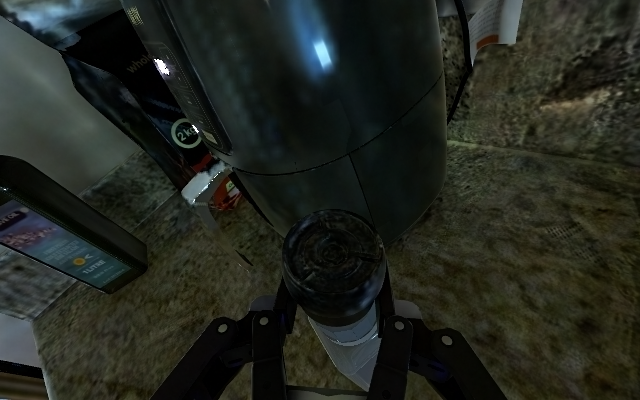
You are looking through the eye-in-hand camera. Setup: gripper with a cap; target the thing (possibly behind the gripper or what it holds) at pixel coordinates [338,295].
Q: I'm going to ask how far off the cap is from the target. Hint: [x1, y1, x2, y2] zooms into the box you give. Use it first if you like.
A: [260, 210, 390, 340]
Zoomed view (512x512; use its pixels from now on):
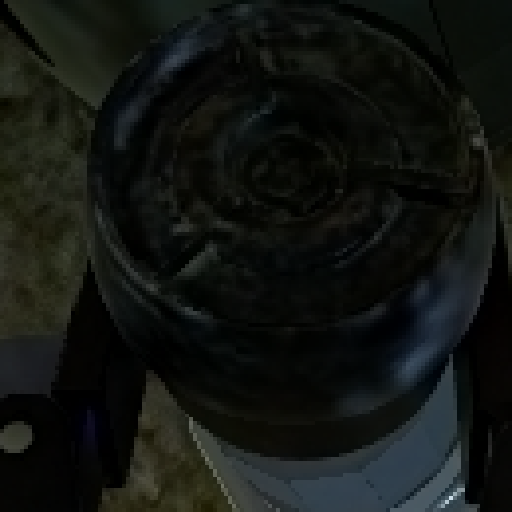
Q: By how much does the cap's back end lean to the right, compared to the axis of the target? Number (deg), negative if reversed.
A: 13
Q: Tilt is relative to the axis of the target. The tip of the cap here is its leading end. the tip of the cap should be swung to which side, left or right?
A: right
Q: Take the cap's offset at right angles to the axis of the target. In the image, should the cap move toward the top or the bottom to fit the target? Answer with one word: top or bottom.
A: bottom
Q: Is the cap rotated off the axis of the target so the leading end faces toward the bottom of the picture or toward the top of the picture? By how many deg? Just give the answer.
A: 2° down
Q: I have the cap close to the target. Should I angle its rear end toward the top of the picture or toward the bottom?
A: Bottom
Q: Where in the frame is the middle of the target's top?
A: (310, 338)
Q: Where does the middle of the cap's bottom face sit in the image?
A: (299, 301)
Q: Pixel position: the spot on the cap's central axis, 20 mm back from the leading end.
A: (293, 234)
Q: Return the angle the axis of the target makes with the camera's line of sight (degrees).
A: 26
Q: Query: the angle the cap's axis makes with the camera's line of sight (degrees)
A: 26
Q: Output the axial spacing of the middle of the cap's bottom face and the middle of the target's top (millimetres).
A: 6
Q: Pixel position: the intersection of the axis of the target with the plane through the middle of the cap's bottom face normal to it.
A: (301, 323)
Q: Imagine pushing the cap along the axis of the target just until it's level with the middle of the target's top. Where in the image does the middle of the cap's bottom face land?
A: (308, 316)
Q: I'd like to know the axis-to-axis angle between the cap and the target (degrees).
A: 13
